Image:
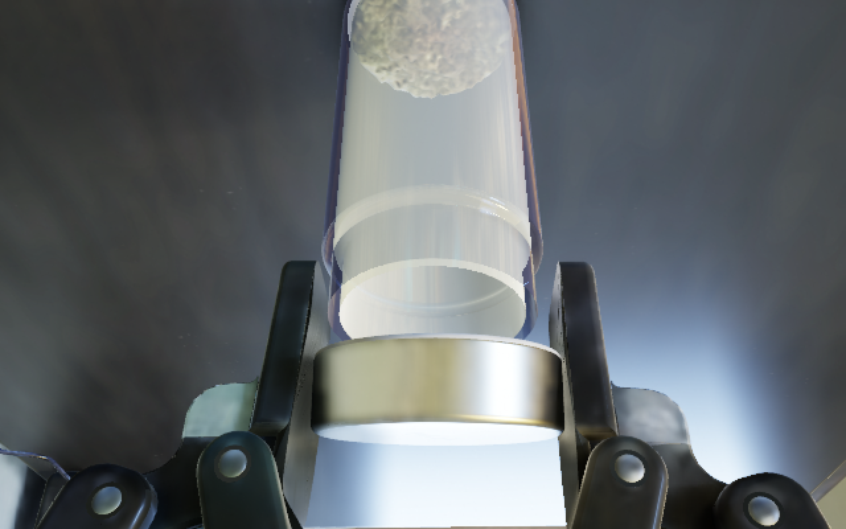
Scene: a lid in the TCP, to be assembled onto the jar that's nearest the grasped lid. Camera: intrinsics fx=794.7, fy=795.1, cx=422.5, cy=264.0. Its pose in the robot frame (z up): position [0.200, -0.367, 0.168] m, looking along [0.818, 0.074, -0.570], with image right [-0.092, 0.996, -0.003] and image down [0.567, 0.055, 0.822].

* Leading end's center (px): (437,359)
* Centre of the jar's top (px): (432,266)
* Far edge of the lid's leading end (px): (437,378)
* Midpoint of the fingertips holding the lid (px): (439,278)
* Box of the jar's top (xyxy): [326, 198, 540, 320]
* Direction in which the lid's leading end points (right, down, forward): [0.01, -0.95, 0.30]

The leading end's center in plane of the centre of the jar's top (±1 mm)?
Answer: No
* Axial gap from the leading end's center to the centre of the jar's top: 21 mm
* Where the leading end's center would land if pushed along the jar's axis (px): (436,265)

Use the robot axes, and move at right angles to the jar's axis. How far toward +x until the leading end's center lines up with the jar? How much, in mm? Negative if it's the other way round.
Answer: 0

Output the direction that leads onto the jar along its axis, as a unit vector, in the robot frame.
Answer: [0.00, 0.00, -1.00]

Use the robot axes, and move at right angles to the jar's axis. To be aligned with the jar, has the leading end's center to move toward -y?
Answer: Yes

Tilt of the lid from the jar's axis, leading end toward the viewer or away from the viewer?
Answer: Toward

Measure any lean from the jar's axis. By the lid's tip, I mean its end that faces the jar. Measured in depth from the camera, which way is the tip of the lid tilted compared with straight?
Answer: Toward the camera

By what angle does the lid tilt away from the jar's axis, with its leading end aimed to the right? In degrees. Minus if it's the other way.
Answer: 0.6
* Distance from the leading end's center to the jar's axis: 1 mm
